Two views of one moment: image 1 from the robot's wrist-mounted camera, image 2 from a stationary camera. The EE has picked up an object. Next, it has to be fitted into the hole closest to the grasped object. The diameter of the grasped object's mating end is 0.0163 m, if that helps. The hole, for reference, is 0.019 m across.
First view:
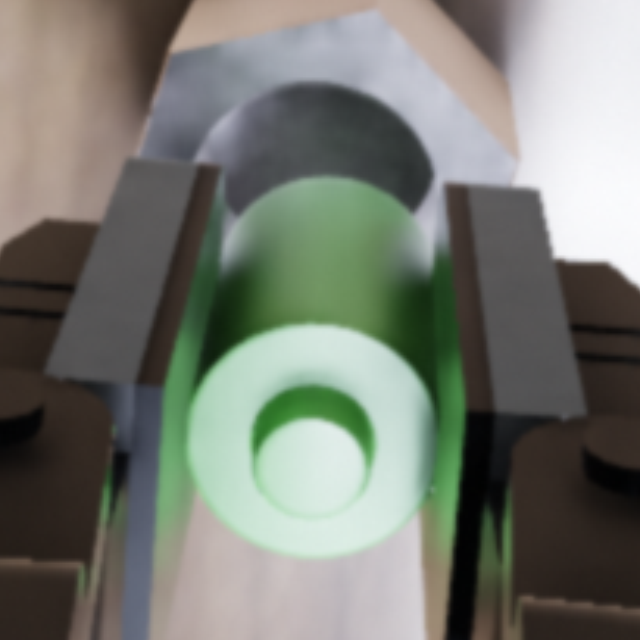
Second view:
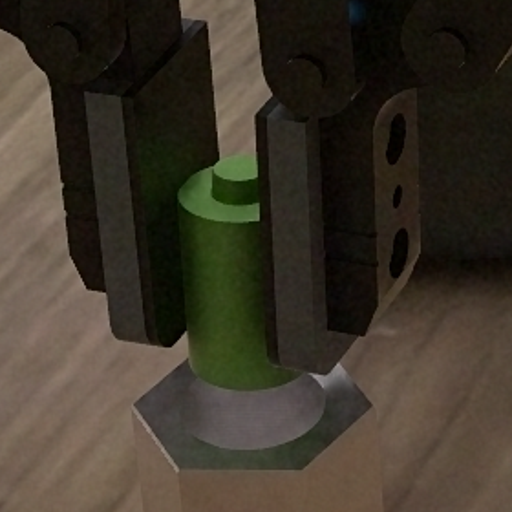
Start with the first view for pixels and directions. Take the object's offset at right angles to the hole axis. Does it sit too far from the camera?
Yes.

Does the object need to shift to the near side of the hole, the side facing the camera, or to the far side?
near

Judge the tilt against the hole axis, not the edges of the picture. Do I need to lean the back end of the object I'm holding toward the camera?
Yes.

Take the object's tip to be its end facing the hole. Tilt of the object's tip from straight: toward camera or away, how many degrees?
Toward, 6°

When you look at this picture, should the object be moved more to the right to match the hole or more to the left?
left
